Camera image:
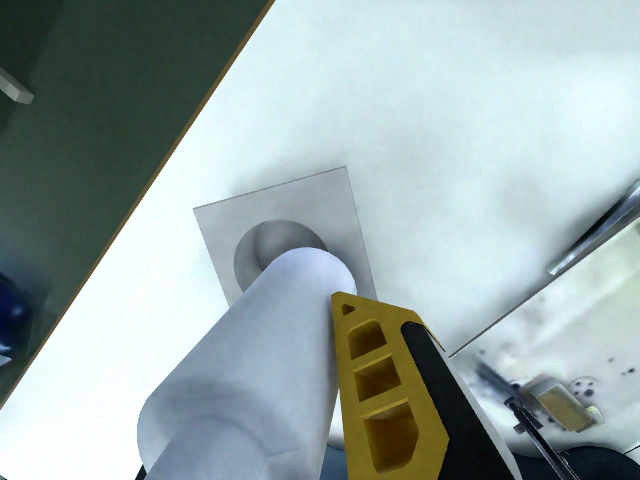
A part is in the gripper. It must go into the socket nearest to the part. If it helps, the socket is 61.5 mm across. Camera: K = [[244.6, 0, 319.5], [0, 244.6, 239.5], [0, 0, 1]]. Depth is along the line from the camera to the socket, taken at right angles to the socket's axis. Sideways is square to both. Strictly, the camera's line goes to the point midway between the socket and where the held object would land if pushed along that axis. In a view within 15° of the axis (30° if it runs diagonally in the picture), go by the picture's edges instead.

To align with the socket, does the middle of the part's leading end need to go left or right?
Left
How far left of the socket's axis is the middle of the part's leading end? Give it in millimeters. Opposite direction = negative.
-21
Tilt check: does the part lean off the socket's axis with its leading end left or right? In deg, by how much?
5 degrees right
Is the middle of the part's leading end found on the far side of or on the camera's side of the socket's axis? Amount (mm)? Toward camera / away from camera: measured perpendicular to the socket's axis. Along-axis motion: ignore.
6 mm to the far side
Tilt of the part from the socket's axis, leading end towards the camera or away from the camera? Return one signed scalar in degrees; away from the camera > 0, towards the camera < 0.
1
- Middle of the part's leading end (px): (308, 294)
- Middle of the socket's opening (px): (282, 268)
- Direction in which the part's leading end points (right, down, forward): [0.16, -0.17, 0.97]
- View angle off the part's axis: 25 degrees
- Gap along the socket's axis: 6 mm
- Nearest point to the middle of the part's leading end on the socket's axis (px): (279, 272)
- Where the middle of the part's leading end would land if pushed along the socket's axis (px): (309, 290)
